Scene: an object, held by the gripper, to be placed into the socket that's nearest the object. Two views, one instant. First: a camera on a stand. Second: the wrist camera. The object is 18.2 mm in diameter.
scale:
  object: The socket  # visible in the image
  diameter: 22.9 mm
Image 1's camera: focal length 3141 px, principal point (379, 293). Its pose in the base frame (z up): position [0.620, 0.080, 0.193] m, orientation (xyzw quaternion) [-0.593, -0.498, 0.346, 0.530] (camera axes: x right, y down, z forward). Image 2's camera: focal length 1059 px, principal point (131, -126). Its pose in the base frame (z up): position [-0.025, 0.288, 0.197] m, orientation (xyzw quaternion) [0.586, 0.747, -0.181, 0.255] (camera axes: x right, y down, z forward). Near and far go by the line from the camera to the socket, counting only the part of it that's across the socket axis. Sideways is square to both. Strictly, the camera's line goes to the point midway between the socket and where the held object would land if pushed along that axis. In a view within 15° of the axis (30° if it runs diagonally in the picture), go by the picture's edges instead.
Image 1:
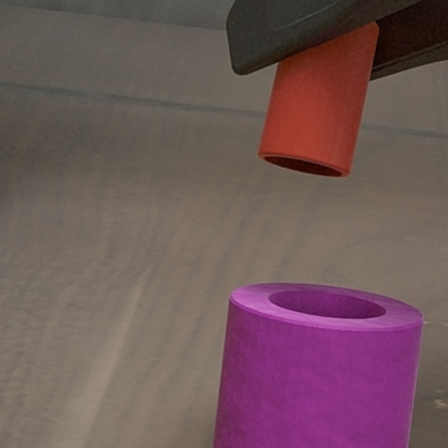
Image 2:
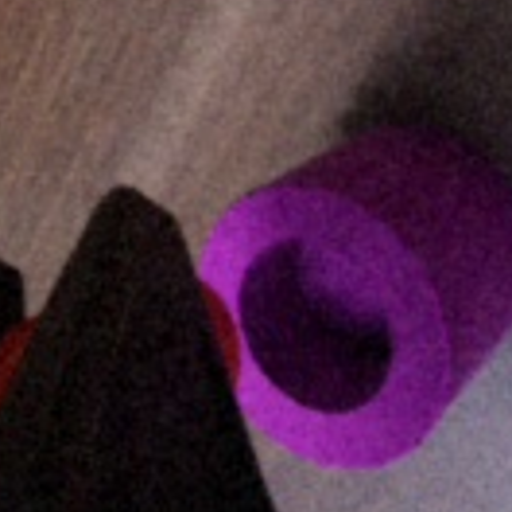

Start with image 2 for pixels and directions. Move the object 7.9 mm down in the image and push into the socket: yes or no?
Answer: No. Swing the object's tail end 18° farther from the camera, pivoting on its leading end. Then make that move, and push it straight in.
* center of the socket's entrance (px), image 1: (327, 304)
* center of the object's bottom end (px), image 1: (303, 166)
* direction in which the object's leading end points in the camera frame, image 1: [-0.21, 0.97, -0.11]
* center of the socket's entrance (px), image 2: (311, 325)
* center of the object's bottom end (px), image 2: (168, 346)
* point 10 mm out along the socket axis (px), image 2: (275, 354)
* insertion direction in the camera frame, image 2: [0.59, -0.03, 0.80]
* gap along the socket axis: 25.8 mm
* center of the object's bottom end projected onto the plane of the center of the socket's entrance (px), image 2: (274, 274)
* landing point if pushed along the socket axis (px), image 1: (288, 297)
